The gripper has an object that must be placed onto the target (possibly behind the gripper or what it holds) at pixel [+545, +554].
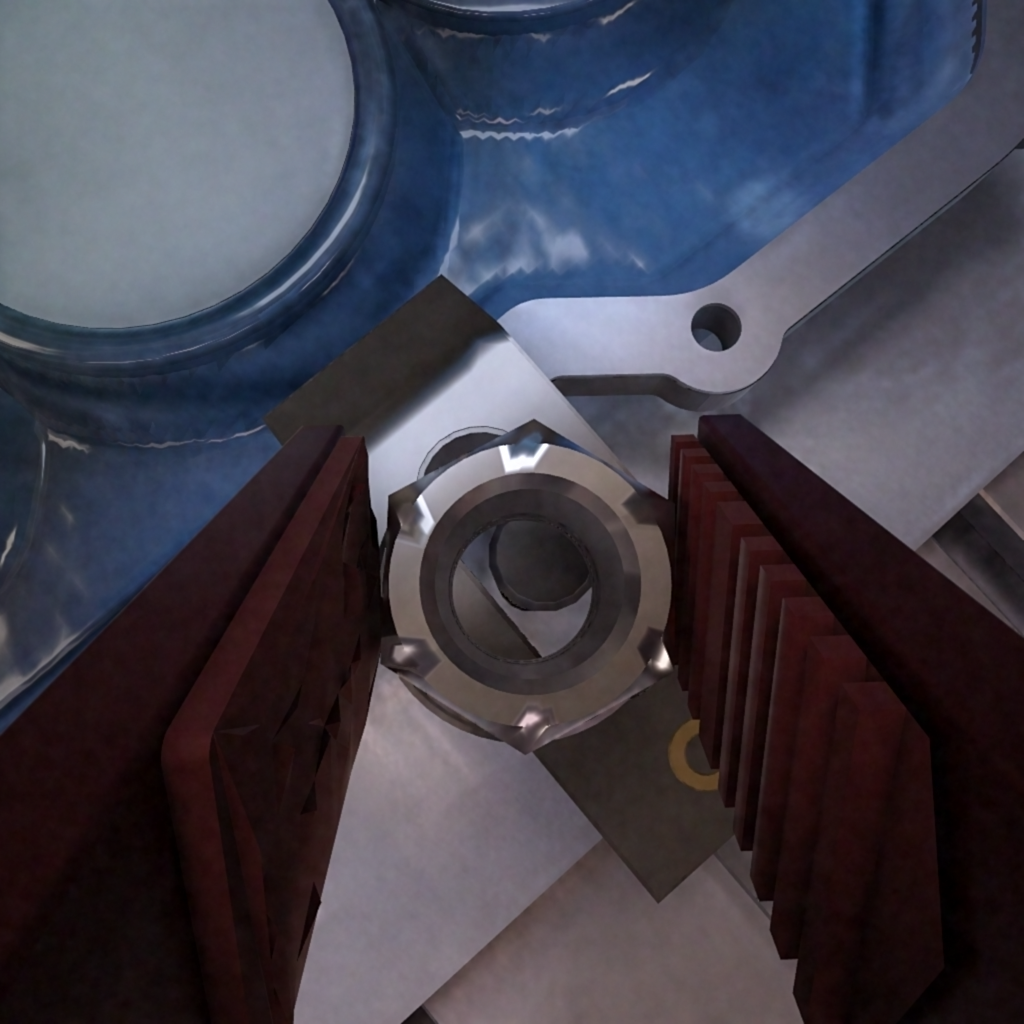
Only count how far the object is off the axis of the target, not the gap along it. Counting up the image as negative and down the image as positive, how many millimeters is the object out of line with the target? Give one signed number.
+5.0 mm
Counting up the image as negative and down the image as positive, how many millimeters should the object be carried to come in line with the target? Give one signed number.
-5.0 mm
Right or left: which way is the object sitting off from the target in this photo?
left
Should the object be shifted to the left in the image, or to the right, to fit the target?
It should be shifted to the right.
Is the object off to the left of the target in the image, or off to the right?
It's off to the left.
